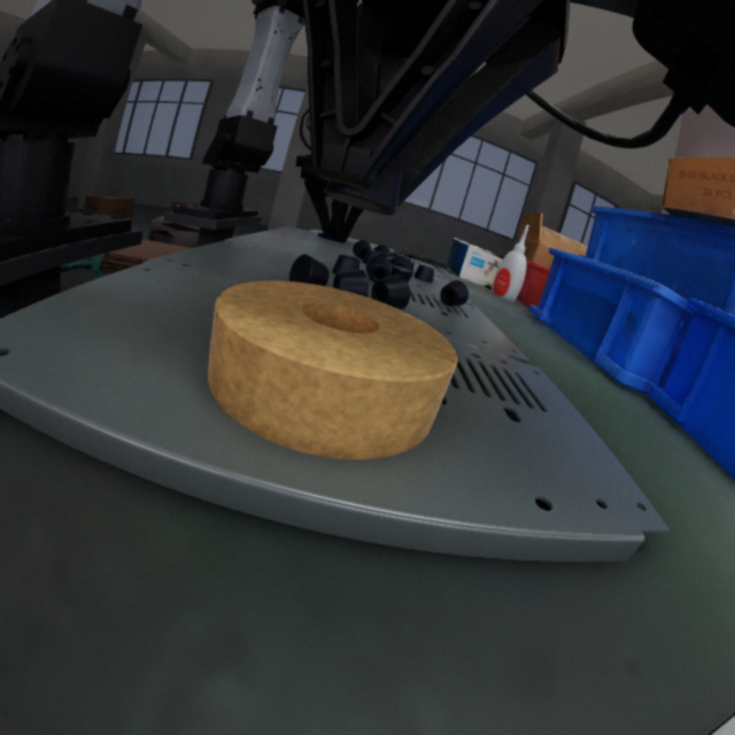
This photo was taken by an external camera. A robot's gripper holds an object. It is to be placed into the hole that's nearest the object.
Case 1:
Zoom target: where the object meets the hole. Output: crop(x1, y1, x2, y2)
crop(250, 150, 490, 390)
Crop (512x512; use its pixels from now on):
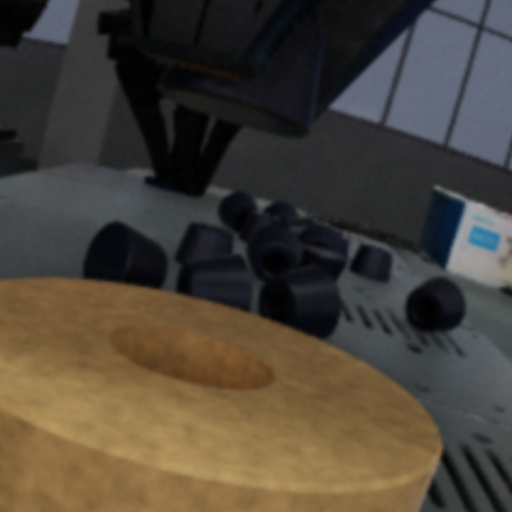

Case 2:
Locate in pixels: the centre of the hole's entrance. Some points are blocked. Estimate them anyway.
(192, 355)

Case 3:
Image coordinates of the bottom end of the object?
(232, 113)

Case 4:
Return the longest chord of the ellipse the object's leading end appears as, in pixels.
160 px

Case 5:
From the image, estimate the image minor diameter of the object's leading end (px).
20 px

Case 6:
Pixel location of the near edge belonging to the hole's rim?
(186, 382)

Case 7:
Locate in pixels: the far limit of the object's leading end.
(230, 122)

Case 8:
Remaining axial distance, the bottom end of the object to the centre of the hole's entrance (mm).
27.6 mm

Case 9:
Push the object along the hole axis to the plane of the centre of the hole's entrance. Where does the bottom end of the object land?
(173, 335)

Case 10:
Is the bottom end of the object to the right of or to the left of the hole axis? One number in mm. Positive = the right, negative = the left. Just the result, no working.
-2.8

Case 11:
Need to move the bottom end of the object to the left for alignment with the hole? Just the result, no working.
no

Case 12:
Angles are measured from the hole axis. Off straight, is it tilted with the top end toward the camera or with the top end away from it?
Top away

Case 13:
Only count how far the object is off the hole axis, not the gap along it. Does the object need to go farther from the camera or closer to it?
Closer to the camera, by 6.3 mm.

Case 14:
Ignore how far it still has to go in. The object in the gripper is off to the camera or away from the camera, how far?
Away from the camera, 6.3 mm.
